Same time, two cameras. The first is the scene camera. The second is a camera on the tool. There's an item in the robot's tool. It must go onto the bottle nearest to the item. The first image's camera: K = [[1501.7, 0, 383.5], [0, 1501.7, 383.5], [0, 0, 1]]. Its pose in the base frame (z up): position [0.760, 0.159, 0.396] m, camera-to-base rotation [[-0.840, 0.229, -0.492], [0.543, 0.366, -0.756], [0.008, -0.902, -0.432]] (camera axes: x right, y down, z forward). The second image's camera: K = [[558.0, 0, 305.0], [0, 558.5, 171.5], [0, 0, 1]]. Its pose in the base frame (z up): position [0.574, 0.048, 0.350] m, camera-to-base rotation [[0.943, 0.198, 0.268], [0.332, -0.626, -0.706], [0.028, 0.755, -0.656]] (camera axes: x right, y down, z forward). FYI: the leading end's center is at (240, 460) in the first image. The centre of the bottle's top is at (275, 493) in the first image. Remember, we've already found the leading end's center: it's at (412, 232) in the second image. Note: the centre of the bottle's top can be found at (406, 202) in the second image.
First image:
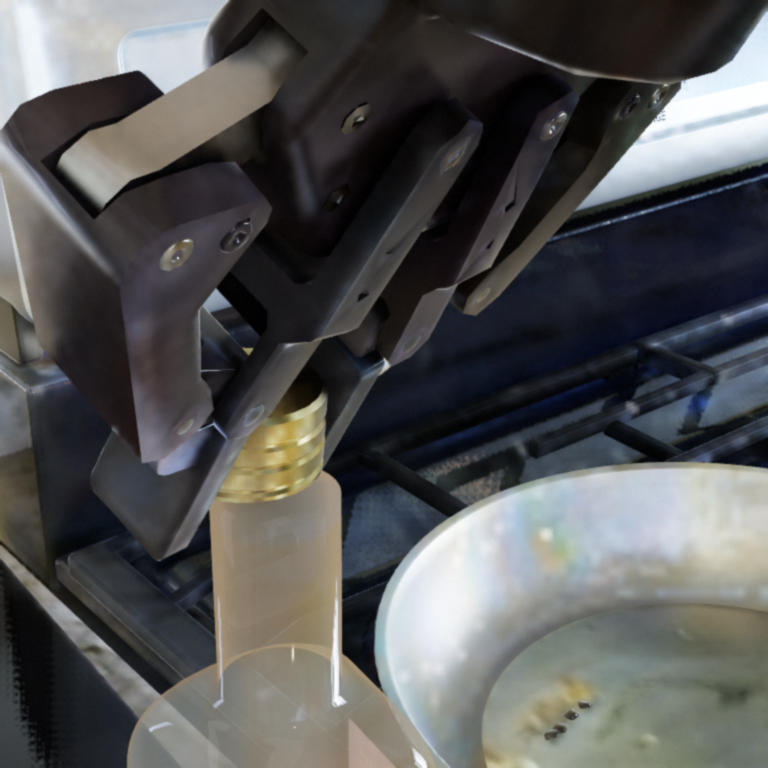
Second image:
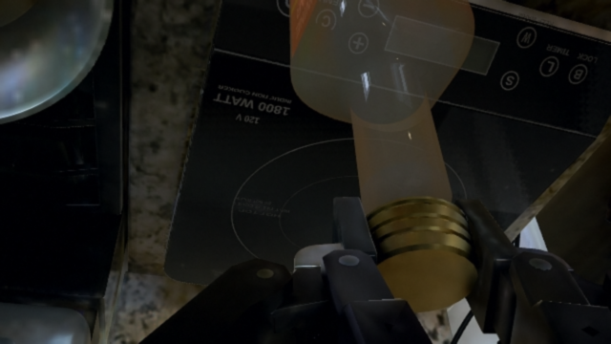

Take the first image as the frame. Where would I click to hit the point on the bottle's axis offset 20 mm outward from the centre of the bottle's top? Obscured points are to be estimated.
(272, 397)

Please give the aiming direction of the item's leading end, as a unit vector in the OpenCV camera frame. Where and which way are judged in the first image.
[-0.08, 0.89, 0.45]

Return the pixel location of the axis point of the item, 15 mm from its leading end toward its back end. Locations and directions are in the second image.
(419, 278)

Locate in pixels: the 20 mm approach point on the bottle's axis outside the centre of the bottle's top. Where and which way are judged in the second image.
(418, 265)

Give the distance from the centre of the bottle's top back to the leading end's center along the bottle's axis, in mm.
5.3 mm

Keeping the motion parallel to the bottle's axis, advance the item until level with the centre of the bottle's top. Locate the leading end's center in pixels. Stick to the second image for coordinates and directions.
(409, 217)

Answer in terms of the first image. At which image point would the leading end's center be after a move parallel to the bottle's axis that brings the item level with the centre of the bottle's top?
(241, 485)

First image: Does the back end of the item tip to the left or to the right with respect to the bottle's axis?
right

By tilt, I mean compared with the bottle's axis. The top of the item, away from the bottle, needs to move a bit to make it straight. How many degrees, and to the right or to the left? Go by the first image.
4° to the left

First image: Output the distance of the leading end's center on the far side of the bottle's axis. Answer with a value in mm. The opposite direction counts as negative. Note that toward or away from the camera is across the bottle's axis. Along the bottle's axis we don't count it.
3.5

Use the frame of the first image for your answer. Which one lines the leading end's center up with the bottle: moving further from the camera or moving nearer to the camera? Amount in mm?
nearer, 3.5 mm

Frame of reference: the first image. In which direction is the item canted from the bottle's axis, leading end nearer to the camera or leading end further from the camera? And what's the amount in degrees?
further, 1°

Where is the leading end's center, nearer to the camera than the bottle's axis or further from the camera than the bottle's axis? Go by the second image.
further
